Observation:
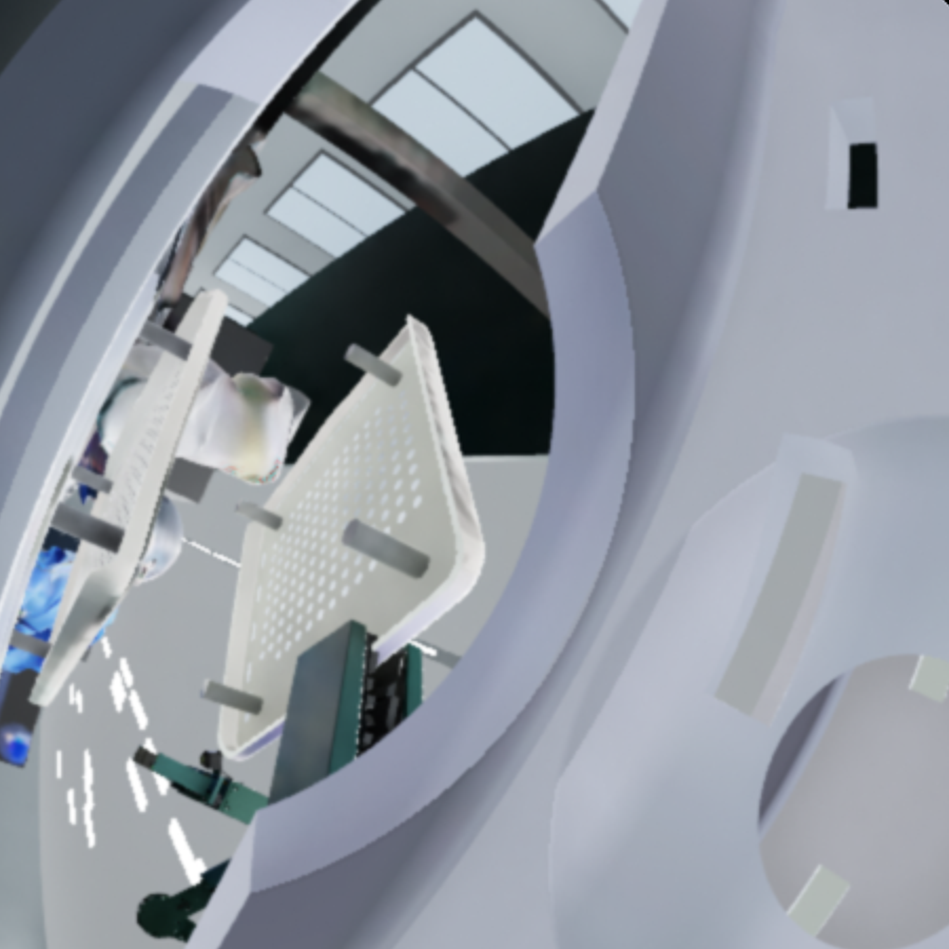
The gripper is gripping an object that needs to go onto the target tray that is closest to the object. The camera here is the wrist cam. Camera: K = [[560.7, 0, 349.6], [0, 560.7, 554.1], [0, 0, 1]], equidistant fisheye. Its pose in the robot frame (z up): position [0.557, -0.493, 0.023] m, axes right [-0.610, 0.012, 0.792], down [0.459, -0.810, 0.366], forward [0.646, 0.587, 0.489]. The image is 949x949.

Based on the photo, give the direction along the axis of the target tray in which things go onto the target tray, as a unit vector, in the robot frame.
[0.00, 0.00, -1.00]
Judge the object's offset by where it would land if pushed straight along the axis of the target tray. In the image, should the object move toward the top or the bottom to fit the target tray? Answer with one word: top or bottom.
bottom
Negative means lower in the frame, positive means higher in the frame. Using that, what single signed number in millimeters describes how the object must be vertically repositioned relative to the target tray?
-17.0 mm
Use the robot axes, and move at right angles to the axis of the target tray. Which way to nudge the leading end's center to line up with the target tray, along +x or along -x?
+x
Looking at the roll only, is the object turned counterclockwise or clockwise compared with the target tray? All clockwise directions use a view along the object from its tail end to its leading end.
Clockwise
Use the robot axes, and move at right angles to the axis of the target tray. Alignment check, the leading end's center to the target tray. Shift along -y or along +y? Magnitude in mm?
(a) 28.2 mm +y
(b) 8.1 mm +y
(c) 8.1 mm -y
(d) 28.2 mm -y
b
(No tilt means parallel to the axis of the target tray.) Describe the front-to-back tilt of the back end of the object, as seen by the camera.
Leaning toward the camera
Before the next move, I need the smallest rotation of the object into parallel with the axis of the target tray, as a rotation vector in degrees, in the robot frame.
[-3, 4, 0]
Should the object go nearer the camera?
No
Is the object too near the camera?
Yes
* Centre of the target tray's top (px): (125,505)
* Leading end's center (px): (276,514)
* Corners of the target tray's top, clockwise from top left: (238,285), (147,571), (46,711), (116,479)
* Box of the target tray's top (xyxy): [46, 285, 238, 711]
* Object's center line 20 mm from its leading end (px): (331,539)
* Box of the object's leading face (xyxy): [198, 339, 358, 701]
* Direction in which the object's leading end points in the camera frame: [-0.83, -0.38, -0.41]
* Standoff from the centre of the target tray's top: 39.2 mm
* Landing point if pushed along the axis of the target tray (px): (159,459)
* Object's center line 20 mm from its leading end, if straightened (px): (329,539)
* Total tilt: 5.3 deg
